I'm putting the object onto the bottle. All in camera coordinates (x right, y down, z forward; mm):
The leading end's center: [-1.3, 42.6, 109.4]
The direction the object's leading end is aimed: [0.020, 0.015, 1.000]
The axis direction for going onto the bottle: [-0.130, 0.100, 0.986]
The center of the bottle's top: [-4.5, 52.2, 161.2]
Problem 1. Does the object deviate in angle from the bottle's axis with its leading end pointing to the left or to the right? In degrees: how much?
Right, 9°
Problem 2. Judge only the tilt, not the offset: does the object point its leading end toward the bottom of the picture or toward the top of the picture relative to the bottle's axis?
Up
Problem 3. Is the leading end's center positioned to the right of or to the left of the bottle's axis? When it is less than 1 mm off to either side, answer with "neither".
Left
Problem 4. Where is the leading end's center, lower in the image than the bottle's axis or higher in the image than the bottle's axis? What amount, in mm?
Higher, 4.3 mm
